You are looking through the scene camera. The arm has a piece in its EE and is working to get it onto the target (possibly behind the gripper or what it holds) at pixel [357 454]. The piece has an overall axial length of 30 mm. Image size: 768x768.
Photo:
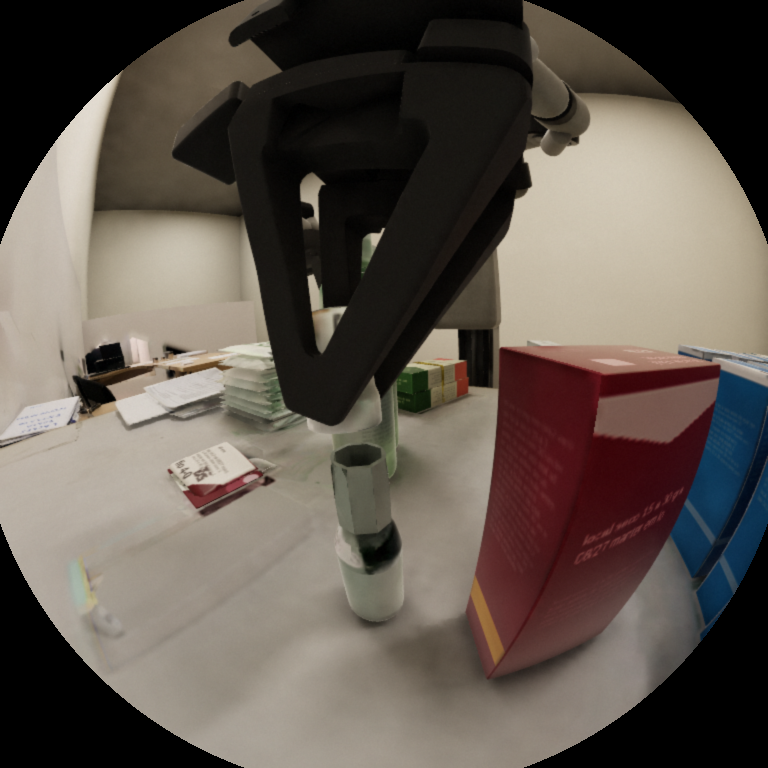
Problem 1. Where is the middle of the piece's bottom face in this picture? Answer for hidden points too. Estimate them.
(345, 424)
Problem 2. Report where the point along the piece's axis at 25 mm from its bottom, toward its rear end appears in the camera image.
(335, 331)
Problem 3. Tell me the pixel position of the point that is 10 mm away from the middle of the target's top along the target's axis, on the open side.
(354, 422)
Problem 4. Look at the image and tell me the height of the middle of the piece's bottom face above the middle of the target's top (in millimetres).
10 mm
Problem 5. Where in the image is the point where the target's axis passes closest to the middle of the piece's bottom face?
(354, 422)
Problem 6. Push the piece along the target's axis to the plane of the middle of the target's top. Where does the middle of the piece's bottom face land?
(348, 457)
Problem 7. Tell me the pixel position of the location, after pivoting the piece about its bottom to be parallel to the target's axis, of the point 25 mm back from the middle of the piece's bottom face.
(336, 330)
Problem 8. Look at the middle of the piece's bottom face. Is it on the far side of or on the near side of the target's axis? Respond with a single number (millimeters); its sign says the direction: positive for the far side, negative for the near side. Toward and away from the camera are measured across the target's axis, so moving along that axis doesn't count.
-1
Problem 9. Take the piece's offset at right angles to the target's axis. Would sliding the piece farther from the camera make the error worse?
No
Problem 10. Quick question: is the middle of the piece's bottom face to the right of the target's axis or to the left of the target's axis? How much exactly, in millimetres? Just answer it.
Left, 3 mm
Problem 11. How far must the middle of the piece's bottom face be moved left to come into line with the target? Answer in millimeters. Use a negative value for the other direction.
-3
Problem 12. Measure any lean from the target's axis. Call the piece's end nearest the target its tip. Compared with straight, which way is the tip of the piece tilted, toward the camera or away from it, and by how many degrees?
Toward the camera, 9.3°
